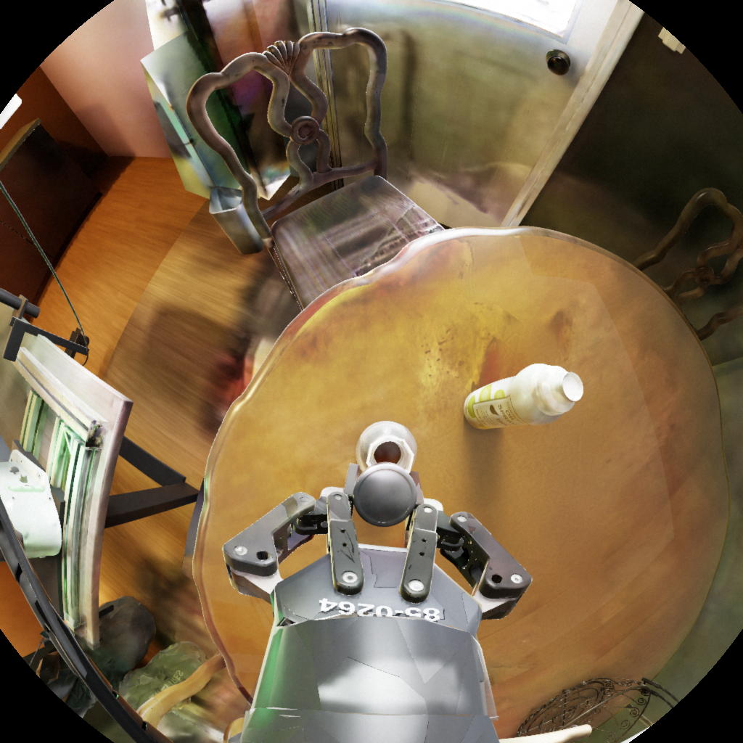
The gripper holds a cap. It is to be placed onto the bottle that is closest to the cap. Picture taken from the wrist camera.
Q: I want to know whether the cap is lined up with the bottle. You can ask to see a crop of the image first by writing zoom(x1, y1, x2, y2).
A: zoom(290, 400, 440, 550)
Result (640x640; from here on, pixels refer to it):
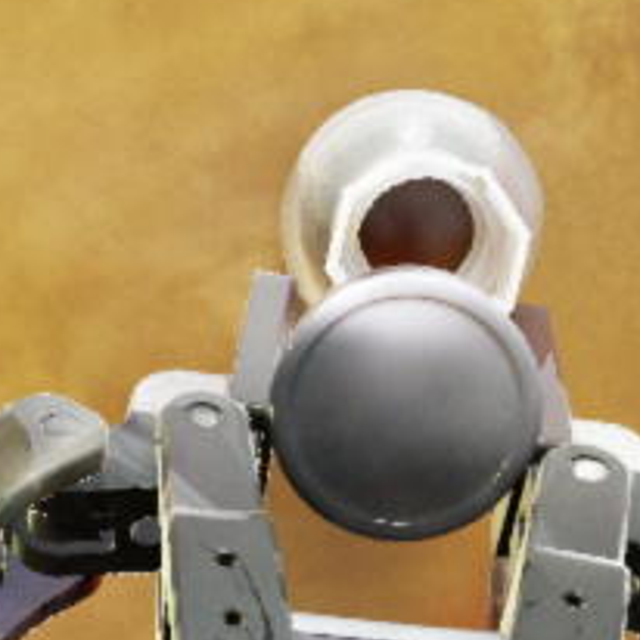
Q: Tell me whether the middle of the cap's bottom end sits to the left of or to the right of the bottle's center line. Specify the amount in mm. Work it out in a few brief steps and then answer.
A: Leading end at (402, 387), bottle at (428, 253)
Gap along the axis ≈ 9.8 mm
Pushed straight on, it lands at (399, 375)
Its miss has a component of 28.7 px left
Scale that way ≈ 6.83 px/mm
Offset = 28.7 / 6.83 = 4.2 mm
Final answer: Left, 4.2 mm
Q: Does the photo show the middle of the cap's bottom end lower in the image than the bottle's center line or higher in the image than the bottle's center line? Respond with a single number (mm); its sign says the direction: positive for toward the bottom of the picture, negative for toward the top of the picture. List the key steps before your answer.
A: Leading end at (402, 387), bottle at (428, 253)
Gap along the axis ≈ 9.8 mm
Pushed straight on, it lands at (399, 375)
Its miss has a component of 122.3 px toward the bottom of the picture
Scale that way ≈ 6.63 px/mm
Offset = 122.3 / 6.63 = 18.4 mm
Final answer: 18.4
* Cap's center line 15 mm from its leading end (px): (406, 408)
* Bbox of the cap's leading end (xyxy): [277, 264, 527, 506]
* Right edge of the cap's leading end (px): (528, 384)
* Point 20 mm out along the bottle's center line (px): (437, 265)
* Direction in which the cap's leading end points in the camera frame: [0.01, 0.20, 0.98]
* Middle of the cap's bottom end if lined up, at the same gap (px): (432, 258)
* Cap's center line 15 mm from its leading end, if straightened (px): (406, 407)
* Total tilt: 0°
